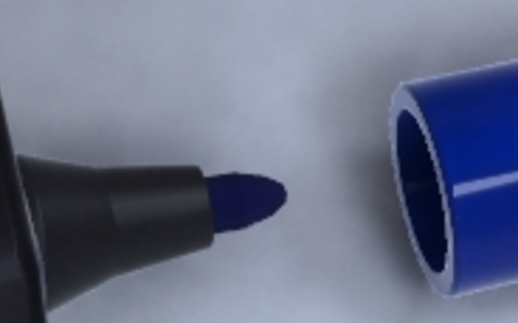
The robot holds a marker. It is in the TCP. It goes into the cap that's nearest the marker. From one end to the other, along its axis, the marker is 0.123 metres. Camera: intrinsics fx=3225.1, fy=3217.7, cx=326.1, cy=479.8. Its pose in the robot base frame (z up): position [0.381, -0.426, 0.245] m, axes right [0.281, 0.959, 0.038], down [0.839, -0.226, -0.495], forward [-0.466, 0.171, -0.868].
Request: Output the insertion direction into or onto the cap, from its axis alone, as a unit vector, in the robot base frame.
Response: [0.00, 1.00, 0.00]
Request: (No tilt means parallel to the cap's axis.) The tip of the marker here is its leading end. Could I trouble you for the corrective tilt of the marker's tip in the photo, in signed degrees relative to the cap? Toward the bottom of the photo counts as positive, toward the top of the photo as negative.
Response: -3°
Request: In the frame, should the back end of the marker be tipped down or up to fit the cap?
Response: down
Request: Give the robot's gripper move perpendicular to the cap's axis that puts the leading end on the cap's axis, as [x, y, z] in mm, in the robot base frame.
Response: [1.4, 0.0, -2.0]
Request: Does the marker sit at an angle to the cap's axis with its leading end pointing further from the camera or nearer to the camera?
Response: Further
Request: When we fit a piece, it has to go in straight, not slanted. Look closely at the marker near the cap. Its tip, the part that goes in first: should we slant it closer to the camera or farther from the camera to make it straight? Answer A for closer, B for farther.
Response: A
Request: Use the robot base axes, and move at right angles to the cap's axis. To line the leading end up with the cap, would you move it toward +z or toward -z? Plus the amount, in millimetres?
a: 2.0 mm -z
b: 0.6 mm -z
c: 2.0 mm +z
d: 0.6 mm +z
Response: a
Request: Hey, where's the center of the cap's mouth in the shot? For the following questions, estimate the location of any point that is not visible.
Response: (421, 191)
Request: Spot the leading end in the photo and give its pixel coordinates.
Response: (287, 192)
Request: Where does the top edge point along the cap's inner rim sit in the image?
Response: (403, 108)
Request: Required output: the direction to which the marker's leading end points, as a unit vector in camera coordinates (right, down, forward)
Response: [0.95, -0.18, 0.24]
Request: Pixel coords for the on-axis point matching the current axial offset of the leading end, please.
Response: (291, 220)
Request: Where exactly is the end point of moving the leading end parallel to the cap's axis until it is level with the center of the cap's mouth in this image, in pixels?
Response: (418, 164)
